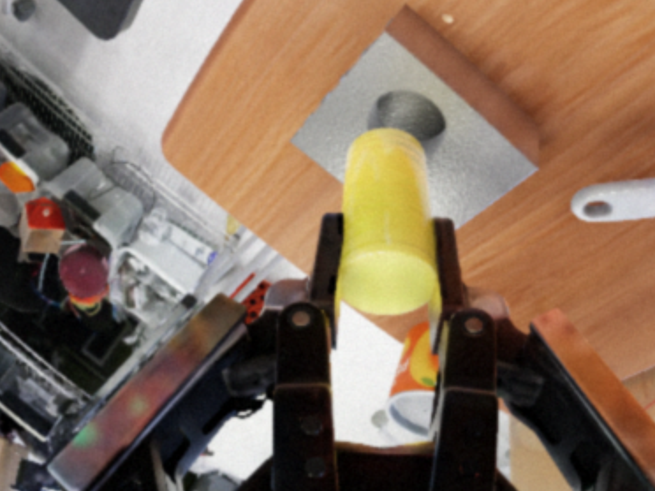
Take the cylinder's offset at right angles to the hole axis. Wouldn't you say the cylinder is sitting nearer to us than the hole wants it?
No
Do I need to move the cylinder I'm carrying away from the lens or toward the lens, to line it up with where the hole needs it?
I need to move it toward the lens.
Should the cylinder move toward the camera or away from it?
toward
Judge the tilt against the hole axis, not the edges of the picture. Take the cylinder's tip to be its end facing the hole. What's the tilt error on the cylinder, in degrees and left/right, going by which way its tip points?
15° left
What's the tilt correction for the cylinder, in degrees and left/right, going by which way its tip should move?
15° right
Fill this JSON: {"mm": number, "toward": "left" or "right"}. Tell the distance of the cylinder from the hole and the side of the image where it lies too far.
{"mm": 1.9, "toward": "left"}
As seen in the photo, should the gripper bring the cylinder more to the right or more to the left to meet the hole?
It should bring it more to the right.
